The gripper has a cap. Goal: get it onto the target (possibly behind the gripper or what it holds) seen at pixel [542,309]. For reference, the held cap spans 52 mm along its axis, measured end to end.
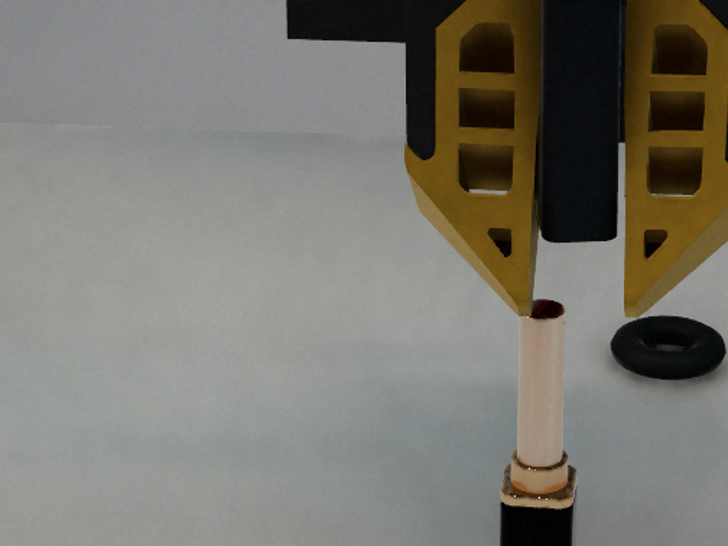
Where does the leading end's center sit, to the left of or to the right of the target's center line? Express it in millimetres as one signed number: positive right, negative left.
6.5
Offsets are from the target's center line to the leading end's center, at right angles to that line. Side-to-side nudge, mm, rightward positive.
-6.5 mm
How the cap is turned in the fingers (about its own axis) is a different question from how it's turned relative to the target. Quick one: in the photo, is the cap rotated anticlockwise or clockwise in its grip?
It's rotated anticlockwise in its grip.
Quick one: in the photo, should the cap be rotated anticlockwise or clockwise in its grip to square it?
It should be rotated clockwise in its grip.
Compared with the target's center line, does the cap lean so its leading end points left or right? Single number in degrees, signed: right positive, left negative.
1
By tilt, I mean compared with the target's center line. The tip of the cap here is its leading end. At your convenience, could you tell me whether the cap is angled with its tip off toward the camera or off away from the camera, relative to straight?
Away
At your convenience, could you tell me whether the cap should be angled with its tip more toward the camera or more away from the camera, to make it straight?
Toward
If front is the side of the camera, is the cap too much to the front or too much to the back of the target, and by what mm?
Too much to the back, 2.0 mm.
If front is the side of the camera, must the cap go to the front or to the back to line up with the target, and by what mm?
To the front, 2.0 mm.
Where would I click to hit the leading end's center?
[577, 224]
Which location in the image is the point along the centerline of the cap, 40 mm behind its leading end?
[579, 37]
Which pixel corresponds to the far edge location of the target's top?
[542, 298]
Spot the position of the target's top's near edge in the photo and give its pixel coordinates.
[542, 319]
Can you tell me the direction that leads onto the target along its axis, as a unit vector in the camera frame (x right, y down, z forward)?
[-0.01, 0.89, 0.46]
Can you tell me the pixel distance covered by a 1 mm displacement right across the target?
5.1
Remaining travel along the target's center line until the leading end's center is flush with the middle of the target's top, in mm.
17.6 mm
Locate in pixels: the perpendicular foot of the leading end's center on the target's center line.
[544, 228]
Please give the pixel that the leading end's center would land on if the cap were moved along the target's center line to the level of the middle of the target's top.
[575, 305]
